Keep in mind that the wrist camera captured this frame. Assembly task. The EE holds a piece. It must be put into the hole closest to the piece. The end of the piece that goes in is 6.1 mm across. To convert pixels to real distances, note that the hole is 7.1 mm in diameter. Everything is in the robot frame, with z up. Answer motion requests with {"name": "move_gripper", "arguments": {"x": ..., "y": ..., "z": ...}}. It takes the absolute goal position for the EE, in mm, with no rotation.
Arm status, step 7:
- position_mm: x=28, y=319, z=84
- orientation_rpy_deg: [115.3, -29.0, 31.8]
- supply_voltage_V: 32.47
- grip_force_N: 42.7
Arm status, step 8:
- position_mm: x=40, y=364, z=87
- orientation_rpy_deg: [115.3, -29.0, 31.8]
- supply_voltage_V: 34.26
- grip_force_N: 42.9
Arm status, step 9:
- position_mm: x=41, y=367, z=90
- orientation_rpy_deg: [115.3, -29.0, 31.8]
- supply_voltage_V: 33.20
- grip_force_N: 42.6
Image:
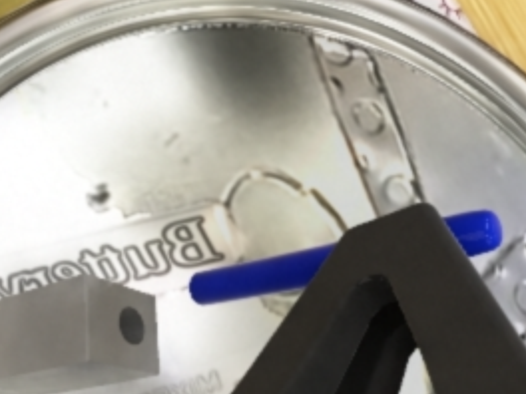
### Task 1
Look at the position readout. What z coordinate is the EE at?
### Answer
90
